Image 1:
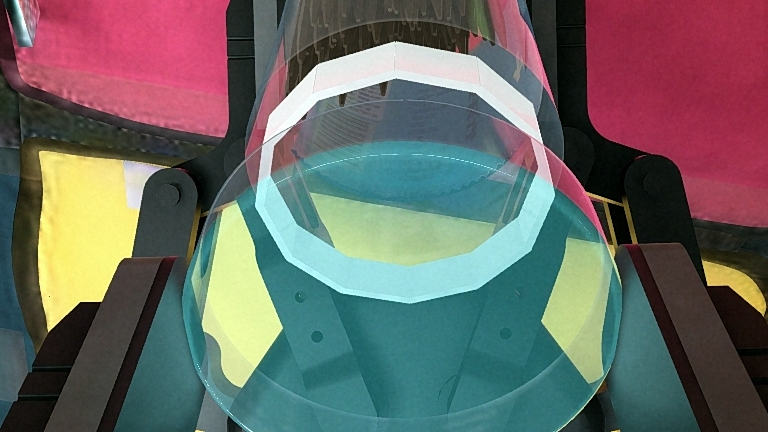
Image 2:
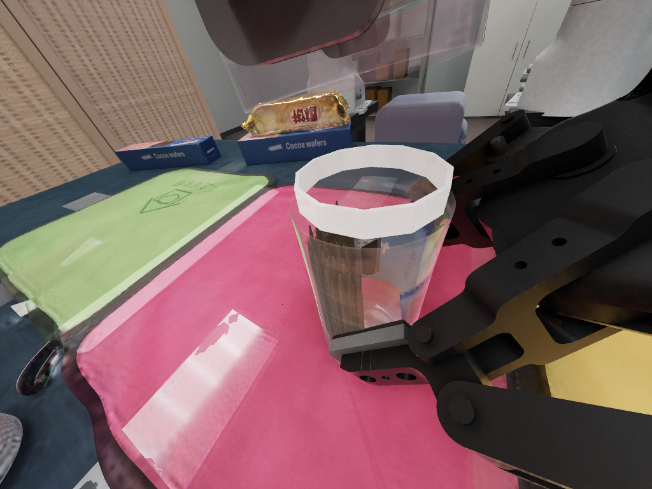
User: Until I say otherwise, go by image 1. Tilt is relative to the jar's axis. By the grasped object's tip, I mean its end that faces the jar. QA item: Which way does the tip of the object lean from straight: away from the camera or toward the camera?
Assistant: The tip leans 7° away from the camera.
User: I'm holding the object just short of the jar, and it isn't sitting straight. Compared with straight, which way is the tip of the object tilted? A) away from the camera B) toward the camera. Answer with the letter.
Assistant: A
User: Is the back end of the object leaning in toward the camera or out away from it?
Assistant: toward
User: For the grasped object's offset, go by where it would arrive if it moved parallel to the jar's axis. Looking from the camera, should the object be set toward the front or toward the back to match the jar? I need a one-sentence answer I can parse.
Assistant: It should be set toward the back.
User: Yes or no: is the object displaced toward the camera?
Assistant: Yes
